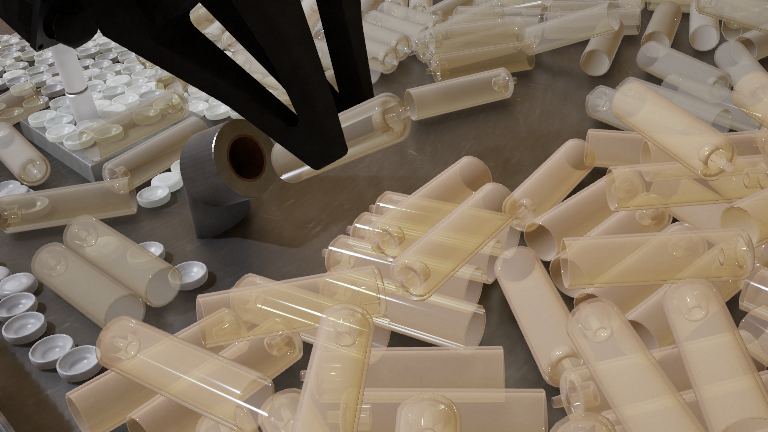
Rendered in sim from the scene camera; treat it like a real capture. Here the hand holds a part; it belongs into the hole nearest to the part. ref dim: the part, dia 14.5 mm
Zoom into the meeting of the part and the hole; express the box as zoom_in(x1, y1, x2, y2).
zoom_in(190, 30, 440, 280)
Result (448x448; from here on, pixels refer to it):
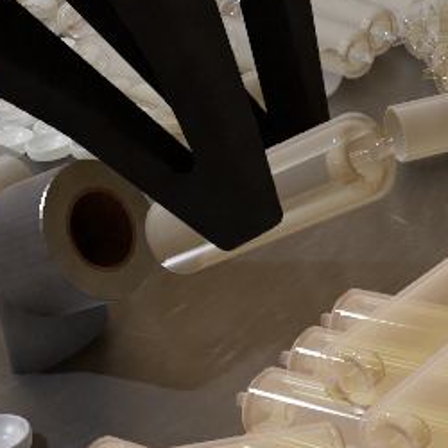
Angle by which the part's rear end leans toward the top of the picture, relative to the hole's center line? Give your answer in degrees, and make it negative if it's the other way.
4
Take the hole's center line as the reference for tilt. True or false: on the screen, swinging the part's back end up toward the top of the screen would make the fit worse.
True
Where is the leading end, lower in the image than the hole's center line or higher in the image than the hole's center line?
lower
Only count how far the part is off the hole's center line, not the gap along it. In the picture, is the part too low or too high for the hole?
It's too low in the picture.
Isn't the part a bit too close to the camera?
Yes
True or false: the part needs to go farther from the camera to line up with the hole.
True
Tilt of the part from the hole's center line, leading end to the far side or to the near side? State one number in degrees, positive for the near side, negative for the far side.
-1
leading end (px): [176, 235]
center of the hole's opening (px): [101, 229]
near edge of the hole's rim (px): [72, 238]
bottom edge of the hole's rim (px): [114, 266]
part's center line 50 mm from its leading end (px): [371, 152]
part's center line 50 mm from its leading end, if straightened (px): [382, 173]
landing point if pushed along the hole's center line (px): [89, 262]
